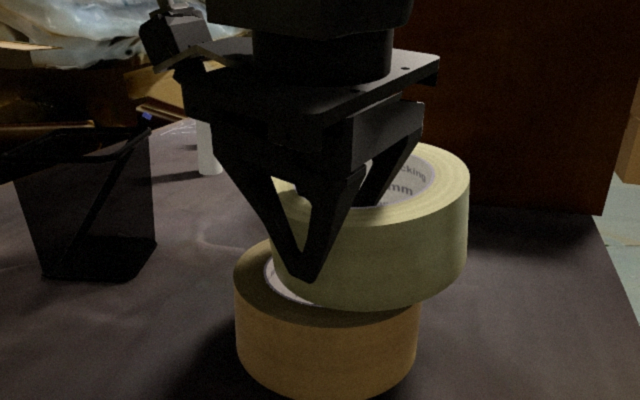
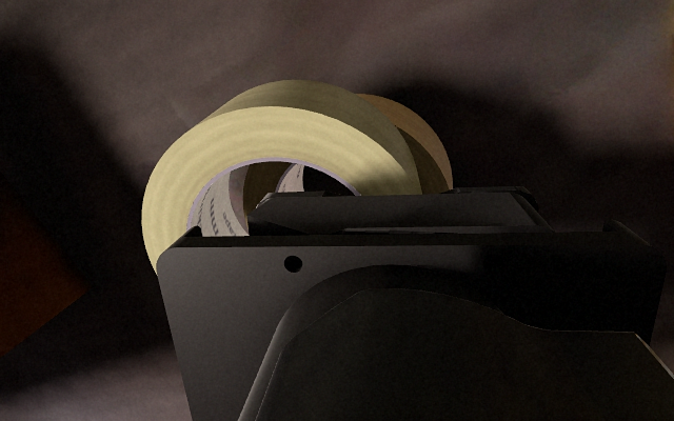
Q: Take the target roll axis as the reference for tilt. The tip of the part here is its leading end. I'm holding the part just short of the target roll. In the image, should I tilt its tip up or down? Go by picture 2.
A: Down

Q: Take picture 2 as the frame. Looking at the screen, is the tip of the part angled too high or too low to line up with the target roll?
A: Too high

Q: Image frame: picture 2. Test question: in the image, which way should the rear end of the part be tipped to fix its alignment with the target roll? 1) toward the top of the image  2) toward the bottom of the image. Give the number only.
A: 1

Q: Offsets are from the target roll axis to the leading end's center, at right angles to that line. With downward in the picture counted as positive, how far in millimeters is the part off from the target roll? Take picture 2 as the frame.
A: -15 mm

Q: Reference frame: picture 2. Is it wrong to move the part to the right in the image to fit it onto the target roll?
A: No

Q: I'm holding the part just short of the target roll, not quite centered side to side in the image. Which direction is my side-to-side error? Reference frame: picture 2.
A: Leftward.

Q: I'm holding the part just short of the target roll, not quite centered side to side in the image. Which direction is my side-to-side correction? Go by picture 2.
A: Rightward.

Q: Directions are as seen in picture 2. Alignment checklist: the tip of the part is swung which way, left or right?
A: left

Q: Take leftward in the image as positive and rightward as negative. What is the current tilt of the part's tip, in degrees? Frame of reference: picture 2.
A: 8.5°

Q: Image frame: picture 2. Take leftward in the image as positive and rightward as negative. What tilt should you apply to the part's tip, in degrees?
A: -8.5°
